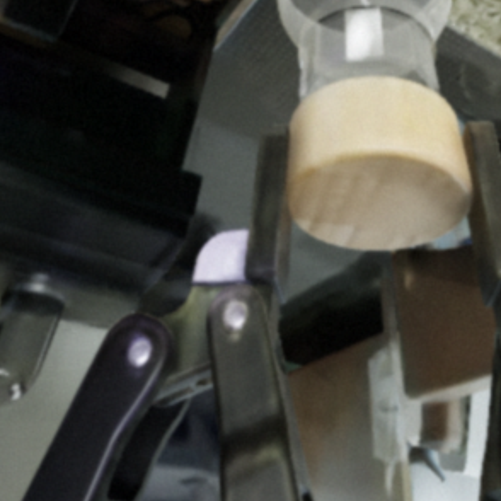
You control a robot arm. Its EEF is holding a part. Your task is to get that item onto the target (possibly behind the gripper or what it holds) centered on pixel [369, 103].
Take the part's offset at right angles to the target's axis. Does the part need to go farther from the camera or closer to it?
Closer to the camera, by 2.6 mm.
